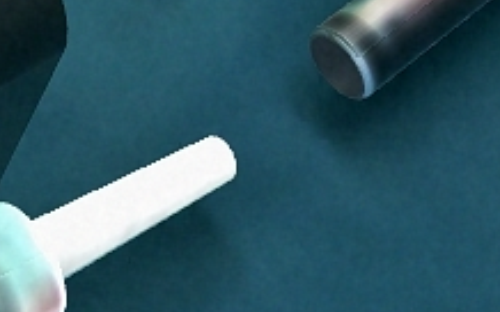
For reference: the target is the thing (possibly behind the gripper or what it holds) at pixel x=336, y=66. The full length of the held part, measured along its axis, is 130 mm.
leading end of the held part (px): [220, 158]
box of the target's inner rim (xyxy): [311, 36, 362, 97]
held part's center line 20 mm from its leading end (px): [96, 224]
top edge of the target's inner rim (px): [313, 38]
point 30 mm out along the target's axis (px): [162, 202]
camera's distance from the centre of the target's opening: 25.1 cm
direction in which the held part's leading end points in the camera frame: [0.75, -0.42, 0.52]
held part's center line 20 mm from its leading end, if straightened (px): [99, 252]
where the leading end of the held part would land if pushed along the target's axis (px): [337, 66]
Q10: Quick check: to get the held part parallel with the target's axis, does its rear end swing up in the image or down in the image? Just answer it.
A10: down
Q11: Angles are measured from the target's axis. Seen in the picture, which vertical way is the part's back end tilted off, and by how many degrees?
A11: Up, 8°
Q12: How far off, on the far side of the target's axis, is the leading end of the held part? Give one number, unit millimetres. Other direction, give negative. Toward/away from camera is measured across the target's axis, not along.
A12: 0
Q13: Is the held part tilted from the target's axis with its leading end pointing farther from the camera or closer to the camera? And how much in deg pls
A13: 12 degrees farther
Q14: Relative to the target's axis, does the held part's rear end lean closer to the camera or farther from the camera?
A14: closer
